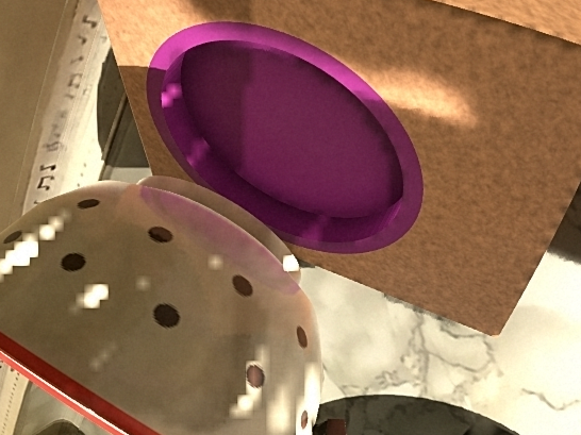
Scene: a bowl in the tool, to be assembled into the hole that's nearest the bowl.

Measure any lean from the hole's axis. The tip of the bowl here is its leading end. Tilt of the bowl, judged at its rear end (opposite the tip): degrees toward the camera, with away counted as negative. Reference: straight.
-4.7°
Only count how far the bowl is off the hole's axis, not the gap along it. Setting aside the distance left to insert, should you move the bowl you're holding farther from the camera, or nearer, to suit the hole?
Nearer
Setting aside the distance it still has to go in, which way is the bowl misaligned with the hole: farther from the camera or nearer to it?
Farther
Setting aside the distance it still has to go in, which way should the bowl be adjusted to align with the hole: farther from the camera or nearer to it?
Nearer
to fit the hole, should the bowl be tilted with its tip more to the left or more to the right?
right
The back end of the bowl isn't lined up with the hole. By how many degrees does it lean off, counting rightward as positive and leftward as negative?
+2.1°
